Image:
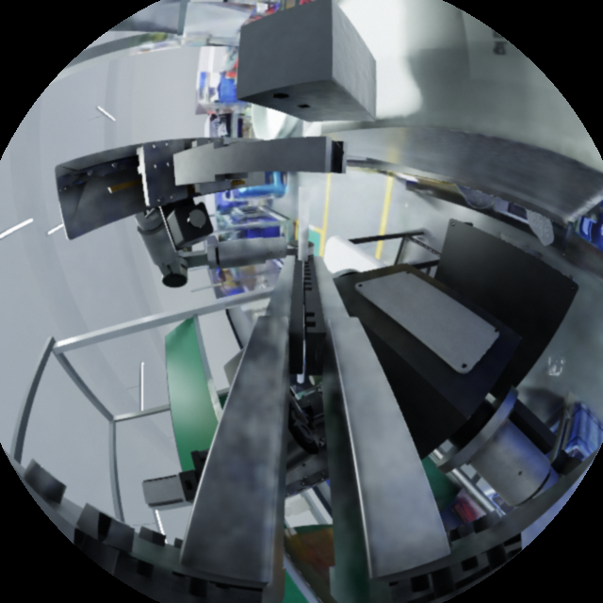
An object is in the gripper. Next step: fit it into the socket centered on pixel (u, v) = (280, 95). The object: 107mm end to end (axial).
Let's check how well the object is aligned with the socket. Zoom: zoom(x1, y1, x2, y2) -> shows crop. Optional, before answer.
zoom(160, 10, 410, 260)
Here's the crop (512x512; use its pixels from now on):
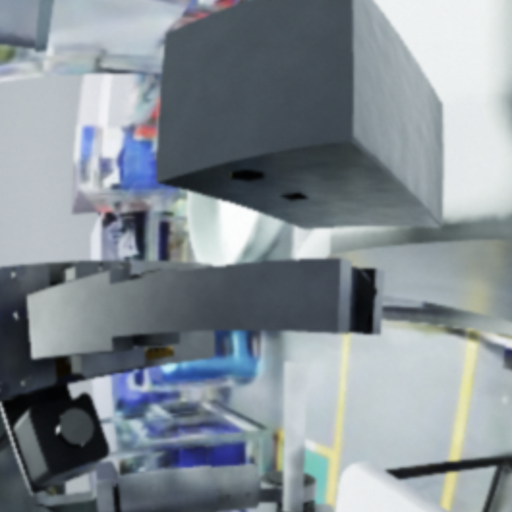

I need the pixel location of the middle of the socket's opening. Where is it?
(246, 175)

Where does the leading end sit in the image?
(295, 362)

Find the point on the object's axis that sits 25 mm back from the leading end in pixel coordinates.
(293, 493)

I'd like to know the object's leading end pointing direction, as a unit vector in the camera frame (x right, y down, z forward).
[0.01, -0.83, -0.56]

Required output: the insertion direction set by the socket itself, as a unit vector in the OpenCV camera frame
[0.02, -0.85, -0.53]

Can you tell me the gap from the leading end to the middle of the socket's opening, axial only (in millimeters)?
35 mm

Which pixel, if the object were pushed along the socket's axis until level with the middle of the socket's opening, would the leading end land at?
(300, 174)

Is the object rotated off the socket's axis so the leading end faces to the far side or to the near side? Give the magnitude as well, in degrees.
near side, 2 deg

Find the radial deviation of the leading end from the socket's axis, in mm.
9 mm
